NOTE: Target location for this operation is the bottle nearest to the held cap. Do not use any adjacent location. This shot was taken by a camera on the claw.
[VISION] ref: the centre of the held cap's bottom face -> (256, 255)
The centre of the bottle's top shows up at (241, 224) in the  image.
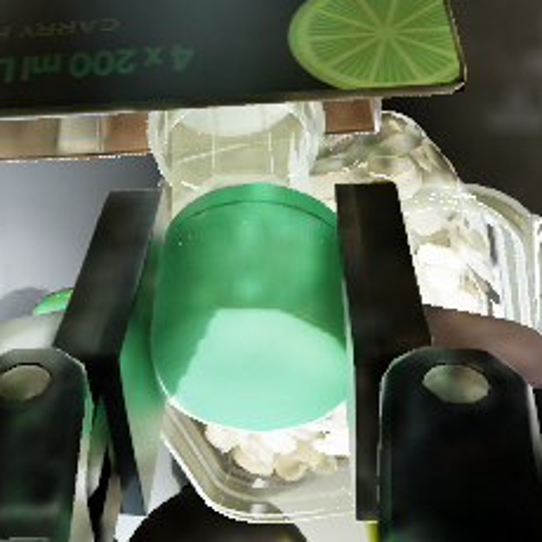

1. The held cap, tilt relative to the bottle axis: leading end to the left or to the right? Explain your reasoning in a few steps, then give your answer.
Leading end at (256, 255)
10 mm back along its center line: (253, 311)
If it were straight, that would be at (261, 315)
The difference has a component of 7.4 px to the left
At about 8.26 px/mm, that's 7.4 / 8.26 = 0.9 mm
Its tail end leans asin(0.9 / 10) = 5° that way, so its leading end points to the right
=> right
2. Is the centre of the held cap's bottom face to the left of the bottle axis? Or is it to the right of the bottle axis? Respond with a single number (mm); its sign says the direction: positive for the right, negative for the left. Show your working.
Leading end at (256, 255), bottle at (241, 224)
Gap along the axis ≈ 8.1 mm
Pushed straight on, it lands at (253, 210)
Its miss has a component of 13.2 px to the right
Scale that way ≈ 7.38 px/mm
Offset = 13.2 / 7.38 = 1.8 mm
=> +1.8
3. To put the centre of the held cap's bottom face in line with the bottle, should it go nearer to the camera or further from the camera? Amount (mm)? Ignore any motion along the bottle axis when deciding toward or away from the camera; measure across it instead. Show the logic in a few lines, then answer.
Leading end at (256, 255), bottle at (241, 224)
Gap along the axis ≈ 8.1 mm
Pushed straight on, it lands at (253, 210)
Its miss has a component of 12.7 px nearer to the camera
Scale that way ≈ 5.05 px/mm
Offset = 12.7 / 5.05 = 2.5 mm
=> further, 2.5 mm
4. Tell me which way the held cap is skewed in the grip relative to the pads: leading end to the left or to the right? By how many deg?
right, 1 deg
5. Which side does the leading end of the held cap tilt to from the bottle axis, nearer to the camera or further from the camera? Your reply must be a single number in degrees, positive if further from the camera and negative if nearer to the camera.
+5
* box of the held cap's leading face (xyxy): [163, 181, 353, 318]
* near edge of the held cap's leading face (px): (252, 181)
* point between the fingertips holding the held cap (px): (255, 251)
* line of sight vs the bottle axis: 47 deg
